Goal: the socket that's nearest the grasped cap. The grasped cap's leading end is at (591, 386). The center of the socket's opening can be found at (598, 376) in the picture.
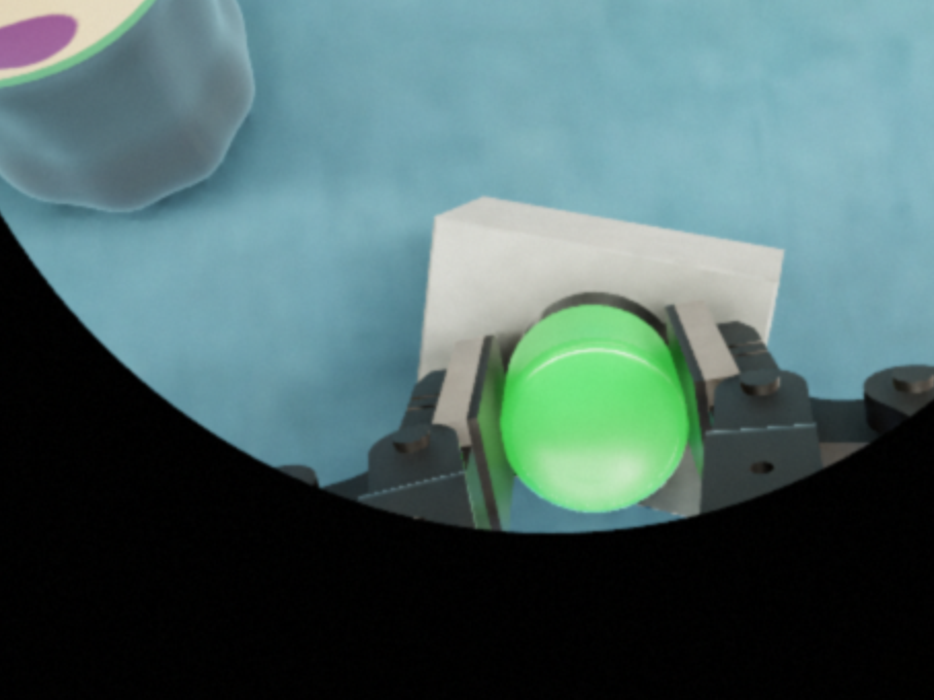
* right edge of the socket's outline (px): (685, 383)
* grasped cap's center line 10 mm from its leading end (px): (593, 409)
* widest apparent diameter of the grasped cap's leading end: 171 px
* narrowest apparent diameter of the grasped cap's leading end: 158 px
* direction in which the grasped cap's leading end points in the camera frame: [0.01, -0.28, 0.96]
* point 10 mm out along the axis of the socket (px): (587, 393)
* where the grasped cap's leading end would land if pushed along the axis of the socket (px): (599, 375)
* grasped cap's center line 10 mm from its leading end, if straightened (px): (579, 404)

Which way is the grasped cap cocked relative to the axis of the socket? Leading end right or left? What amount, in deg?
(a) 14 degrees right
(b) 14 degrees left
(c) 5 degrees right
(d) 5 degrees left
b

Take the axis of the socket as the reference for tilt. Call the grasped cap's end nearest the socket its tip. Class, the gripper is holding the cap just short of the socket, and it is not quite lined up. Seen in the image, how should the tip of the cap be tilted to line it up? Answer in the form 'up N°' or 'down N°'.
down 4°

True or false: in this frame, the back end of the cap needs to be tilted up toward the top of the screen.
True

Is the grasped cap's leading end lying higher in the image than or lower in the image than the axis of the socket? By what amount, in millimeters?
0.2 mm higher

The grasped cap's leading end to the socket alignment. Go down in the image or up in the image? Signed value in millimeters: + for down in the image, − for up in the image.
0.2
